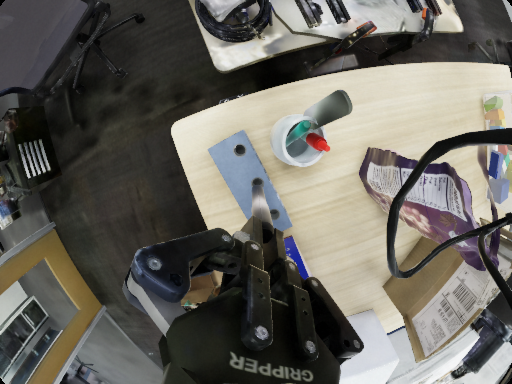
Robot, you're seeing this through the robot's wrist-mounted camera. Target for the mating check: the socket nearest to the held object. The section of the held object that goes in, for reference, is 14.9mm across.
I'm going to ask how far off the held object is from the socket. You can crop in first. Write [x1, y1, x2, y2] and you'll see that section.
[220, 140, 320, 240]
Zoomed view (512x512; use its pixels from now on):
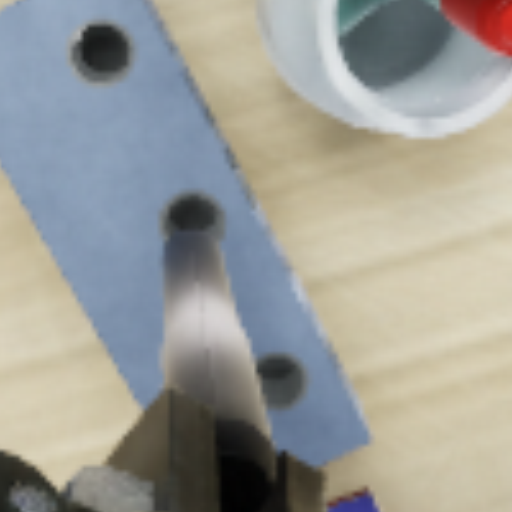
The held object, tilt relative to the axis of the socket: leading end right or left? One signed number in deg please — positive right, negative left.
-3
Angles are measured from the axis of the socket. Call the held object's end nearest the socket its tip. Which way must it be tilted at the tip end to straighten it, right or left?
right
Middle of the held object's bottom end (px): (191, 257)
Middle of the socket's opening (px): (192, 223)
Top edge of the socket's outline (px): (192, 195)
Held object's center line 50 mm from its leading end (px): (202, 328)
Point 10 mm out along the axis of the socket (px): (192, 233)
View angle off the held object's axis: 17 deg
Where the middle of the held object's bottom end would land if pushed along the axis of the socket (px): (191, 223)
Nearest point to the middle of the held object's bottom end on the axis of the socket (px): (192, 257)
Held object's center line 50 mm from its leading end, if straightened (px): (190, 327)
